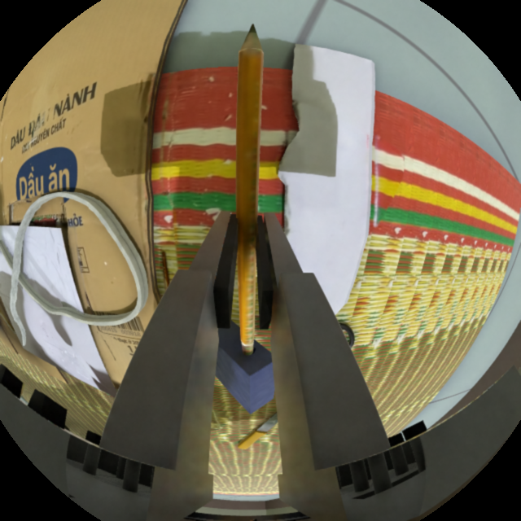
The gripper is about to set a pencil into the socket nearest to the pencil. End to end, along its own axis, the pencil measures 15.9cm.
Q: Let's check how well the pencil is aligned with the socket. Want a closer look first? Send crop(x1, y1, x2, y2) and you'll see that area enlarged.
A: crop(200, 290, 300, 390)
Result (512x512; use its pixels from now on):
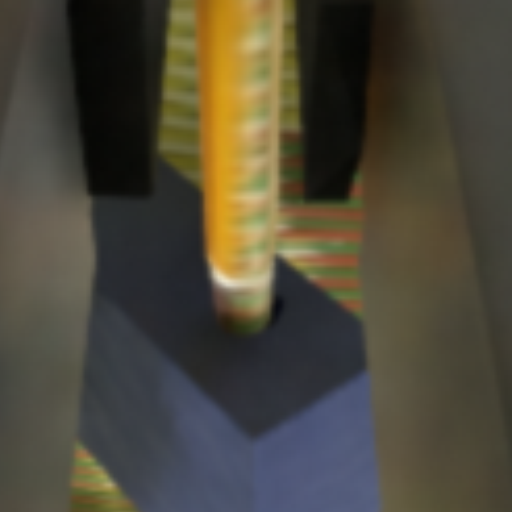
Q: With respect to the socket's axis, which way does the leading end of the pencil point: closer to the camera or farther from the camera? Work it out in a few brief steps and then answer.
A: If it were straight, the pencil would be seen about 44° from end-on
It's seen about 32° from end-on
Its tail end leans 44 - 32 = 12° closer to the camera, so its leading end points farther from the camera
Final answer: farther
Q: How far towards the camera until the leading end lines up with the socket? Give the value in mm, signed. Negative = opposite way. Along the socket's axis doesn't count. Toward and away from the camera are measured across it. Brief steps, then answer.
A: Leading end at (243, 316), socket at (248, 307)
Gap along the axis ≈ 0.6 mm
Pushed straight in, it lands at (243, 319)
Its miss has a component of 11.9 px closer to the camera
Scale that way ≈ 5.61 px/mm
Offset = 11.9 / 5.61 = 2.1 mm
Final answer: -2.1
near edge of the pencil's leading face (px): (243, 339)
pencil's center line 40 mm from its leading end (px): (239, 99)
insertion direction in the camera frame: [-0.03, 0.93, 0.36]
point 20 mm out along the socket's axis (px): (247, 186)
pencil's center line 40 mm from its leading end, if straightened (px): (240, 44)
